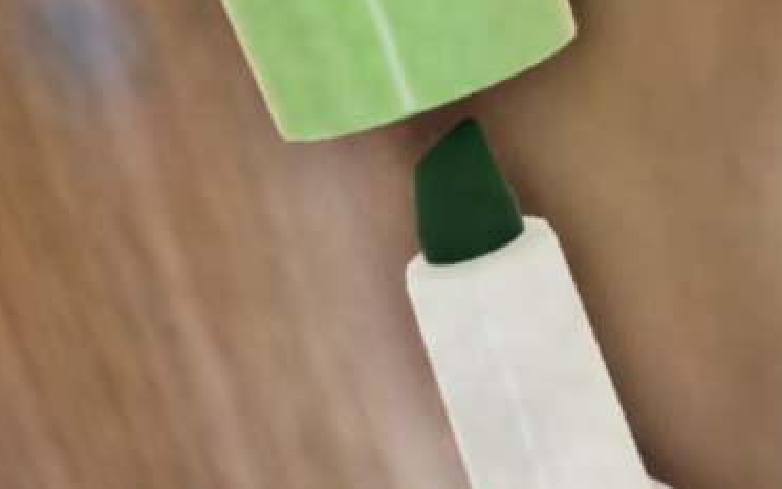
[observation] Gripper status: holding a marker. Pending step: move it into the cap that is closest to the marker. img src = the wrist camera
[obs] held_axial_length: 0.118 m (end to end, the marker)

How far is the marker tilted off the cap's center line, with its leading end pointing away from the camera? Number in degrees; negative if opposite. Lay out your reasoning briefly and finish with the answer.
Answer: Leading end at (446, 120)
10 mm back along its center line: (510, 302)
If it were straight, that would be at (512, 301)
The difference has a component of 0.2 px closer to the camera
At about 6.63 px/mm, that's 0.2 / 6.63 = 0.0 mm
Its back end leans asin(0.0 / 10) = 0° that way
Answer: 0
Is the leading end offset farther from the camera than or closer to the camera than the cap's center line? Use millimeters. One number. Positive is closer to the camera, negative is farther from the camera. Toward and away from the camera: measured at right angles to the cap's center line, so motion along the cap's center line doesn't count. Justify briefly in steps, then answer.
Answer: Leading end at (446, 120), cap at (429, 82)
Gap along the axis ≈ 1.8 mm
Pushed straight in, it lands at (434, 86)
Its miss has a component of 5.0 px closer to the camera
Scale that way ≈ 2.94 px/mm
Offset = 5.0 / 2.94 = 1.7 mm
Answer: 1.7
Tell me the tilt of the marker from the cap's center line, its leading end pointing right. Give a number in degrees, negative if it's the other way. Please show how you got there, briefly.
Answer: Leading end at (446, 120)
10 mm back along its center line: (510, 302)
If it were straight, that would be at (512, 301)
The difference has a component of 2.8 px left
At about 19.54 px/mm, that's 2.8 / 19.54 = 0.1 mm
Its back end leans asin(0.1 / 10) = 1° that way, so its leading end points right
Answer: 1
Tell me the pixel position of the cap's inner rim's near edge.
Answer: (436, 103)
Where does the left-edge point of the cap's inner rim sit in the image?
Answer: (302, 128)
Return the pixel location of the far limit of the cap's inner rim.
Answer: (423, 66)
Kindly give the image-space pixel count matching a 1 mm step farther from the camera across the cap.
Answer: 2.9
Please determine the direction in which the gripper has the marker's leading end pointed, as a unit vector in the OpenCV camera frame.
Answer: [-0.31, -0.92, -0.24]
